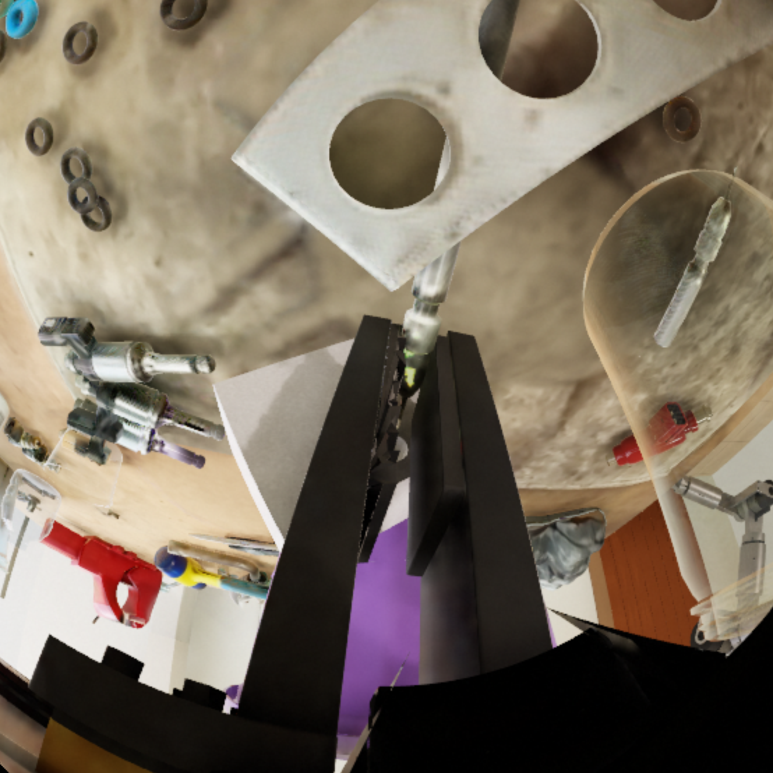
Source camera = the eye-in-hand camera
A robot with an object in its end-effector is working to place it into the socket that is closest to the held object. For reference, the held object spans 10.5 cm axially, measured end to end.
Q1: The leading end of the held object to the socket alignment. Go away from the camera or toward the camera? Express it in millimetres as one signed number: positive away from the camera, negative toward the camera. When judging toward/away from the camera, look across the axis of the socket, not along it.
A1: -4.6
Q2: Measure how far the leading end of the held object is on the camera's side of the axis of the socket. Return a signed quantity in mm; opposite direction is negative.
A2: -4.6
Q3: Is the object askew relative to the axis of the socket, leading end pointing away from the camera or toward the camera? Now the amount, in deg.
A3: toward, 12°
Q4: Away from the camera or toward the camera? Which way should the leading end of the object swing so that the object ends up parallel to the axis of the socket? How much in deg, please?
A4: away, 12°
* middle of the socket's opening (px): (392, 447)
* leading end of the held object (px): (397, 429)
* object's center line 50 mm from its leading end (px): (442, 240)
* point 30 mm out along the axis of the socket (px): (416, 367)
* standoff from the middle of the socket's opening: 2.2 mm
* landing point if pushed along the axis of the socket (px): (395, 433)
